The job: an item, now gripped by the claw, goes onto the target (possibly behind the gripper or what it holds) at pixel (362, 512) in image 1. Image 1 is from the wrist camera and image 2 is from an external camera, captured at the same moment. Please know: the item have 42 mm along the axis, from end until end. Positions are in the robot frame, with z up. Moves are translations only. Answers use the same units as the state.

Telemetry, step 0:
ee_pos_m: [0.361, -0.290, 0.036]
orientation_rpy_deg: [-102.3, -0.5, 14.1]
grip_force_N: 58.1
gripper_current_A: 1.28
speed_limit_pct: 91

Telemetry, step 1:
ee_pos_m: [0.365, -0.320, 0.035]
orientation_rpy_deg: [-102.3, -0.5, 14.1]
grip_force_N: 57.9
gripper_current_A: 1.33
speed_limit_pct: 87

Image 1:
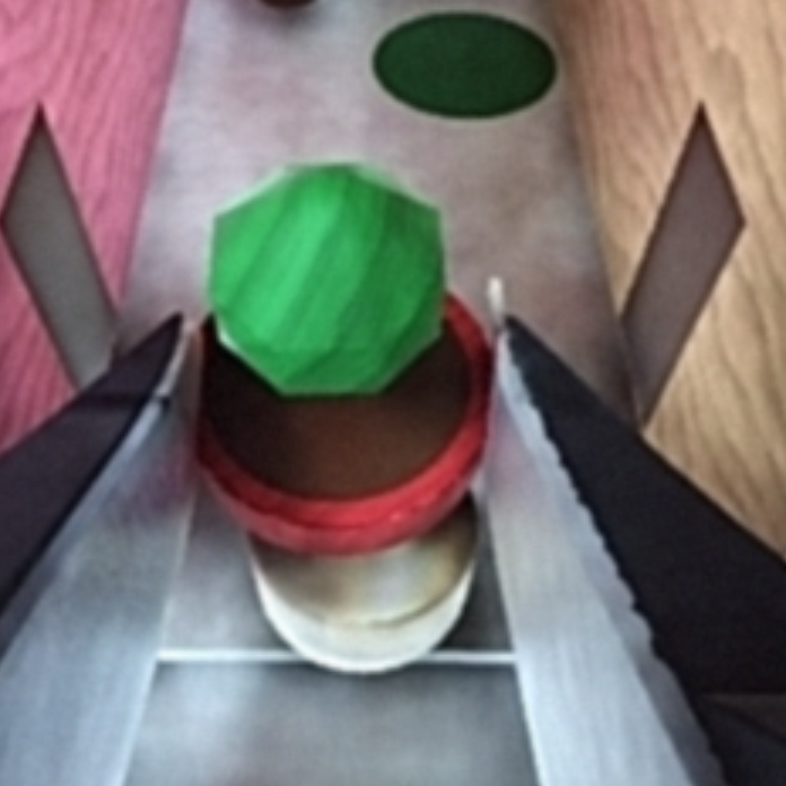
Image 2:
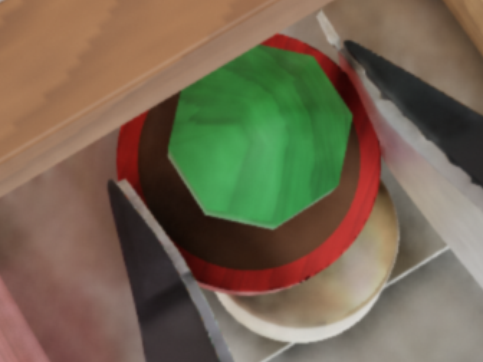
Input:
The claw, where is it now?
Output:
[0.365, -0.320, 0.035]
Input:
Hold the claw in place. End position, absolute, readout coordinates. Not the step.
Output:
[0.365, -0.320, 0.035]
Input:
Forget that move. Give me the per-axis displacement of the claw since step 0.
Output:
[0.004, -0.030, -0.001]
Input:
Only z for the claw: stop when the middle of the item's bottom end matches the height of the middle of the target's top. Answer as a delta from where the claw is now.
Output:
[0.000, 0.000, -0.005]
